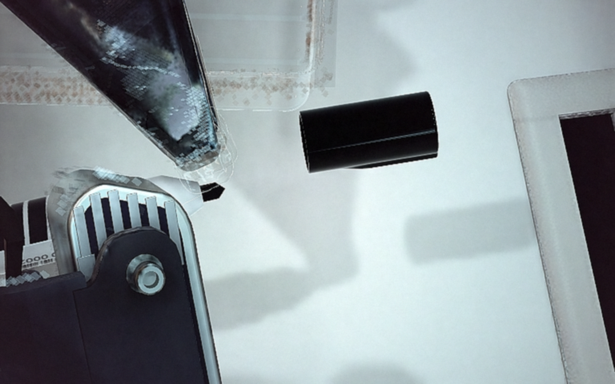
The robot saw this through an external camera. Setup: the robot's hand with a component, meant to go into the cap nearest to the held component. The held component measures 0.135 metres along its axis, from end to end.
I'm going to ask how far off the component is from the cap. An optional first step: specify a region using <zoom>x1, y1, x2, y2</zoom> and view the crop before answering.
<zoom>170, 70, 360, 260</zoom>
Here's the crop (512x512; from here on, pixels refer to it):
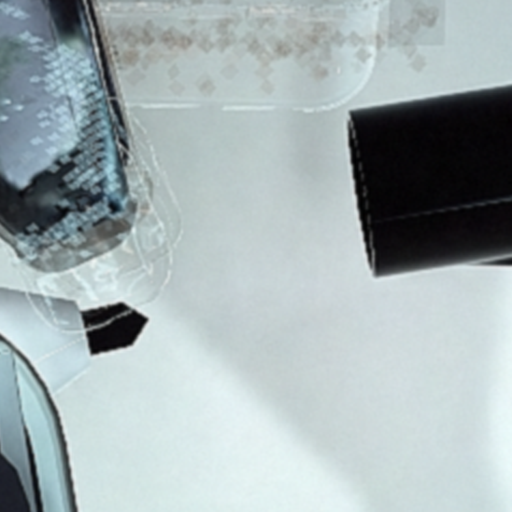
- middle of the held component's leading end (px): [149, 318]
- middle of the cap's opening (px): [360, 194]
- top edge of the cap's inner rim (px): [348, 117]
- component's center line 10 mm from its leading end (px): [38, 344]
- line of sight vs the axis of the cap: 87 deg
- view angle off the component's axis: 85 deg
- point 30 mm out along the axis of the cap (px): [23, 248]
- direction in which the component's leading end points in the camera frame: [0.97, -0.23, 0.13]
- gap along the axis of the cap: 20.0 mm
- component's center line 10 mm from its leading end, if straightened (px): [37, 336]
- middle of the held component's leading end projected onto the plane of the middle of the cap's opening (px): [373, 283]
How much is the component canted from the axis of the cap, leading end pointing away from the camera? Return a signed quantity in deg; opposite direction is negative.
+4
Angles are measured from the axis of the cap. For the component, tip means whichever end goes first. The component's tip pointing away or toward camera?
away
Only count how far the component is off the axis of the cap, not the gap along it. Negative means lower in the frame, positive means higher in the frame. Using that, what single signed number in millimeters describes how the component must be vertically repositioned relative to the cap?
+7.8 mm
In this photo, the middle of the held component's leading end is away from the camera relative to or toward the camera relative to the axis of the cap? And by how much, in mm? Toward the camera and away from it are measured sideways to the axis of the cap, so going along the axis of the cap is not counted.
Unclear from this view: probably between 2.0 mm toward and 12.0 mm away. I'd look again from closer, or from another side.
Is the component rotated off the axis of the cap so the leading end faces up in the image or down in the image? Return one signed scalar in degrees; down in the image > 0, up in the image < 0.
-4
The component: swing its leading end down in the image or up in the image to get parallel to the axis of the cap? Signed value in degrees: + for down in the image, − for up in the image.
+4
